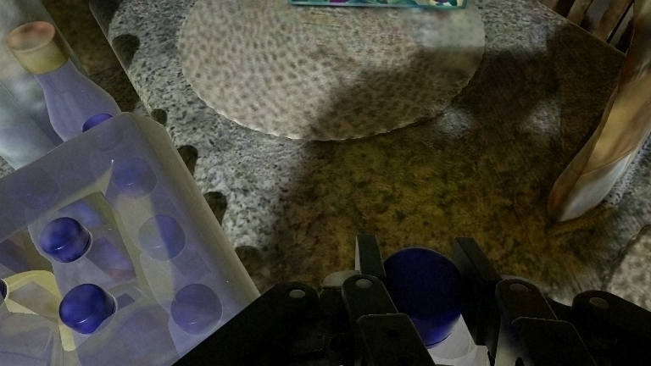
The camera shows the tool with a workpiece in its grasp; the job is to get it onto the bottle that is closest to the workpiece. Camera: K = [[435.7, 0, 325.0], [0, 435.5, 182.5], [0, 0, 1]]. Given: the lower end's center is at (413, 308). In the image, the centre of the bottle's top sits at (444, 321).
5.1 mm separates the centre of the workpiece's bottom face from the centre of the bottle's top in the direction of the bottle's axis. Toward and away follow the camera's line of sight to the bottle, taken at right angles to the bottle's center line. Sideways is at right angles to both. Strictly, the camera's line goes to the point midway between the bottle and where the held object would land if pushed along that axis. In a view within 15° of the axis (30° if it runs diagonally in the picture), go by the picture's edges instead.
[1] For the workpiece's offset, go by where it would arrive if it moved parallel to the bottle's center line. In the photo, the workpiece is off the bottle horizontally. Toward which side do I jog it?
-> The right side

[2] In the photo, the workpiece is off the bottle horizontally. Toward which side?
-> The left side

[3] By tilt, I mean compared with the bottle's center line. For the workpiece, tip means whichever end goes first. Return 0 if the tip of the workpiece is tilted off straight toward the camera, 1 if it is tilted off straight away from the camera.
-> 0

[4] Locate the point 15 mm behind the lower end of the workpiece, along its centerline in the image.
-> (419, 288)

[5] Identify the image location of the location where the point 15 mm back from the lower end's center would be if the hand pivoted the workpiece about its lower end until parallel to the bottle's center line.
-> (419, 293)

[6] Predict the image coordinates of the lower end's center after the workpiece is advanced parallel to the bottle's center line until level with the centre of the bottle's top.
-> (412, 312)
